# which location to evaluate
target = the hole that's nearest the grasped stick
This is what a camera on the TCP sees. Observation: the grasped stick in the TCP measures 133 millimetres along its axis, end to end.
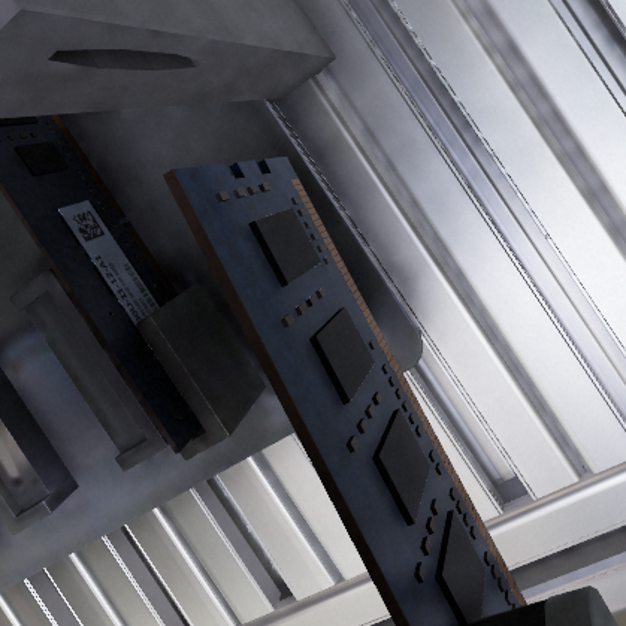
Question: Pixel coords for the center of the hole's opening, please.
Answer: (141, 60)
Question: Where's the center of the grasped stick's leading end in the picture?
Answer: (236, 163)
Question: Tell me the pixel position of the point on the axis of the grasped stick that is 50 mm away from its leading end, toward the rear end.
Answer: (427, 523)
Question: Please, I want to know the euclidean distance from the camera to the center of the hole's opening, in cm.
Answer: 7.9 cm
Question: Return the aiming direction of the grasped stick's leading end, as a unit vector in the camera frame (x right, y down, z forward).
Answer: [-0.48, -0.88, 0.07]
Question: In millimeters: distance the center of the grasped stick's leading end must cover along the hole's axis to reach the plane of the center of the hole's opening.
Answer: 17.7 mm
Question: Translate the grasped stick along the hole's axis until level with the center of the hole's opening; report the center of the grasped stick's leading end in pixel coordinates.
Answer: (158, 49)
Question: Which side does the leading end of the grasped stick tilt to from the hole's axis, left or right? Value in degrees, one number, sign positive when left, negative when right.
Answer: -6
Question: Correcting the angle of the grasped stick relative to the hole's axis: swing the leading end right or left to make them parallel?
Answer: Left
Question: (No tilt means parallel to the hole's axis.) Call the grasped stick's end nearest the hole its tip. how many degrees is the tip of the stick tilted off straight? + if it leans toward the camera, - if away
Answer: -3°
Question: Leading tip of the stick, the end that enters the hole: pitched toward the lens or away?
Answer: Away
